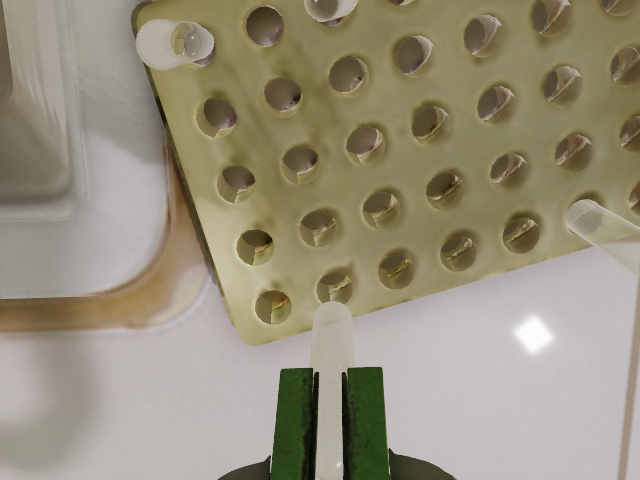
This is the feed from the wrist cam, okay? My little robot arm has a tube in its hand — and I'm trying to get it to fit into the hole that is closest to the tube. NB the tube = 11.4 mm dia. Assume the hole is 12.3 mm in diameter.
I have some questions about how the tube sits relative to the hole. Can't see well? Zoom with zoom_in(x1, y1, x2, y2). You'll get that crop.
zoom_in(250, 240, 410, 400)
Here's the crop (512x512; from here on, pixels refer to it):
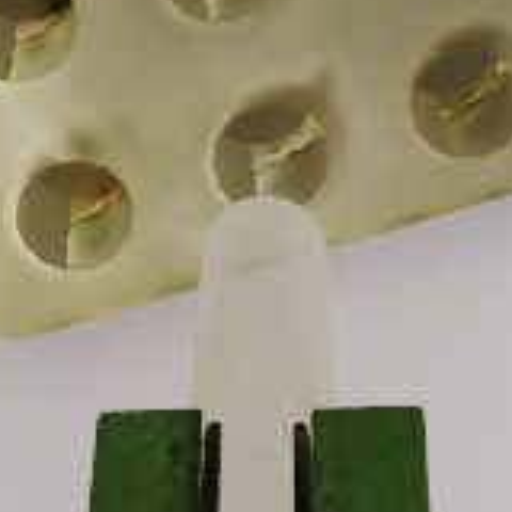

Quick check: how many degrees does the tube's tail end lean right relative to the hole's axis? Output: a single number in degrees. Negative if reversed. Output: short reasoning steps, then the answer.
Leading end at (264, 251)
30 mm back along its center line: (262, 406)
If it were straight, that would be at (288, 401)
The difference has a component of 27.3 px left
At about 12.83 px/mm, that's 27.3 / 12.83 = 2.1 mm
Its tail end leans asin(2.1 / 30) = 4° that way, so its leading end points right
=> -4

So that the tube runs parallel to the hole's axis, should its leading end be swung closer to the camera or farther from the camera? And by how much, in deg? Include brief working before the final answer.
If it were straight, the tube would be seen about 23° from end-on
It's seen about 24° from end-on
Its tail end leans 24 - 23 = 1° farther from the camera, so its leading end points closer to the camera
=> farther, 1°

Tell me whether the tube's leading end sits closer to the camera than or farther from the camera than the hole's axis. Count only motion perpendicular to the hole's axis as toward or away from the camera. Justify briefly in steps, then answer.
Leading end at (264, 251), hole at (270, 159)
Gap along the axis ≈ 28.2 mm
Pushed straight in, it lands at (247, 145)
Its miss has a component of 18.5 px closer to the camera
Scale that way ≈ 9.15 px/mm
Offset = 18.5 / 9.15 = 2.0 mm
=> closer
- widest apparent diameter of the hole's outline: 119 px
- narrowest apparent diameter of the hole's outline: 111 px
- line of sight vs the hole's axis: 21°
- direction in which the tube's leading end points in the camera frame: [0.02, -0.30, 0.95]
